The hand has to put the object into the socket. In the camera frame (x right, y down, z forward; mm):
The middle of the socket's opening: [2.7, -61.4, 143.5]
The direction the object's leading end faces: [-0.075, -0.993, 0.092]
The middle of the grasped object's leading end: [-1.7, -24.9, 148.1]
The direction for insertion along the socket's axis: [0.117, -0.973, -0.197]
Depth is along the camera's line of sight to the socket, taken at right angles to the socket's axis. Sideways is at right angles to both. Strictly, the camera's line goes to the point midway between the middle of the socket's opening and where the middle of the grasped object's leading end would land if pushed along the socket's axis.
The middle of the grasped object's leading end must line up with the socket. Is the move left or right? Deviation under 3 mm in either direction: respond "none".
none
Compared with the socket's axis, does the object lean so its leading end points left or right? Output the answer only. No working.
Left
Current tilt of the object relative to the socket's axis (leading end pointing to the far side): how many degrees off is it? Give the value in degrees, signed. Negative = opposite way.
17
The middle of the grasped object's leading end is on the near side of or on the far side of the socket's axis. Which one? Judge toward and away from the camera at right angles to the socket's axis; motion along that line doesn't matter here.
Near side
